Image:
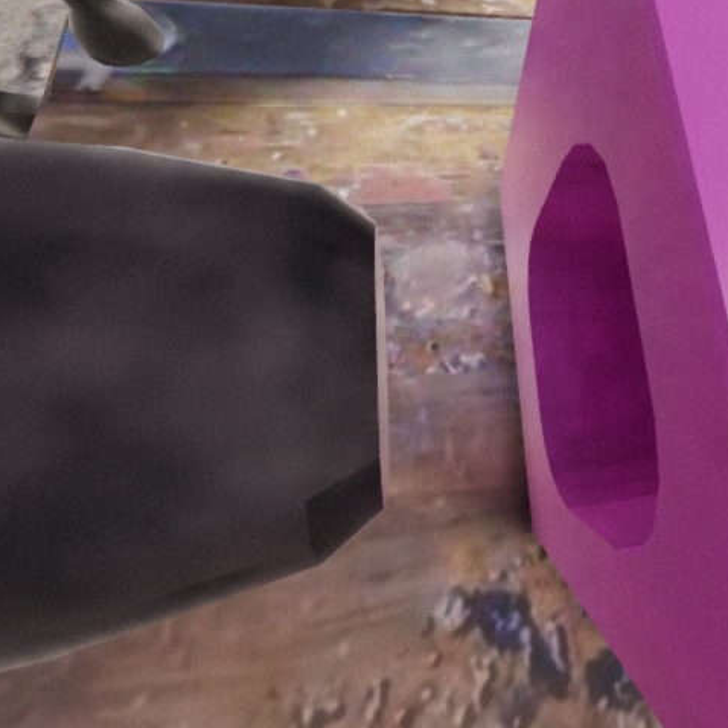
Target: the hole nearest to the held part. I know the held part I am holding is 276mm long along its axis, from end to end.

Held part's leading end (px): (383, 364)
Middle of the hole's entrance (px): (565, 345)
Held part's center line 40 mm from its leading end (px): (78, 387)
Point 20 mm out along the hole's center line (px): (458, 354)
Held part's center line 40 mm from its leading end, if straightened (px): (103, 387)
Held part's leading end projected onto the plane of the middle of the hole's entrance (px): (567, 348)
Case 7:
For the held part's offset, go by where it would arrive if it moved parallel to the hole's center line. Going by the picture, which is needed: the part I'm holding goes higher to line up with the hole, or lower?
higher
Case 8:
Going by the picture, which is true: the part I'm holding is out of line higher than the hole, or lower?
lower
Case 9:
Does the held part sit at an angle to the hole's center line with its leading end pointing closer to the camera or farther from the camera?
Farther
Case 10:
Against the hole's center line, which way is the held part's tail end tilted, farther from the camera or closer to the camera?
Closer
